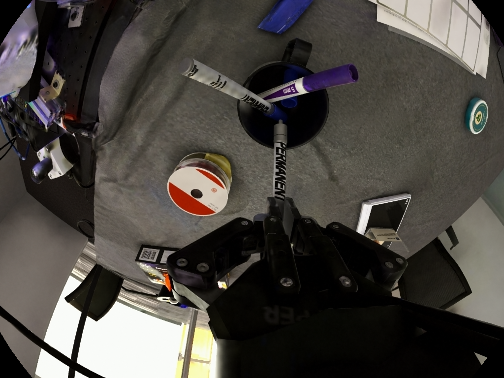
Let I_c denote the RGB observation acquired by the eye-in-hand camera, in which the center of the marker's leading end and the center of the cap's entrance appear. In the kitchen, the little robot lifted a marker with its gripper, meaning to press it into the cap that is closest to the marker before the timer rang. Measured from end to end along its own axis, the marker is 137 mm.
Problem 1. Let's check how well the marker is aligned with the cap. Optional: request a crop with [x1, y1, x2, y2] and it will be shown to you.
[230, 60, 330, 160]
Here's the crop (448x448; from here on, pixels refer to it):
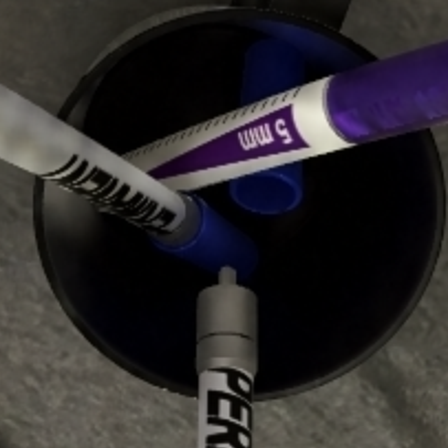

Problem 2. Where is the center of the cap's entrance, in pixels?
(265, 193)

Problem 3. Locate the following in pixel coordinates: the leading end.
(227, 267)

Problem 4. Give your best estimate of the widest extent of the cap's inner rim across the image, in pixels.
62

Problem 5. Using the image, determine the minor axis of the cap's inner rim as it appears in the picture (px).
36

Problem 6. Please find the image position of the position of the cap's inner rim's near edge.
(267, 175)

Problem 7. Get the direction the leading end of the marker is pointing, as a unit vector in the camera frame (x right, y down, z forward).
[0.06, -0.98, 0.17]

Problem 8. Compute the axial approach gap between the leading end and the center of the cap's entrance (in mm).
22.1

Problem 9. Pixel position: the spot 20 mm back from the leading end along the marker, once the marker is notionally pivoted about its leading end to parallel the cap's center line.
(218, 347)

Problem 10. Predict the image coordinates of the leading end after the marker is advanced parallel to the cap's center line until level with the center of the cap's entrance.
(235, 188)

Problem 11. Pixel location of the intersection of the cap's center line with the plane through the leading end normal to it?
(258, 272)

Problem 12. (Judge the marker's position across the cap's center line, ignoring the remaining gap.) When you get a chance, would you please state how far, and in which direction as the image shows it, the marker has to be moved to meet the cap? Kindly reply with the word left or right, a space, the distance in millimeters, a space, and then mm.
right 7.0 mm

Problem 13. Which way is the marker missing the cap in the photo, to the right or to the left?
It's missing it to the left.
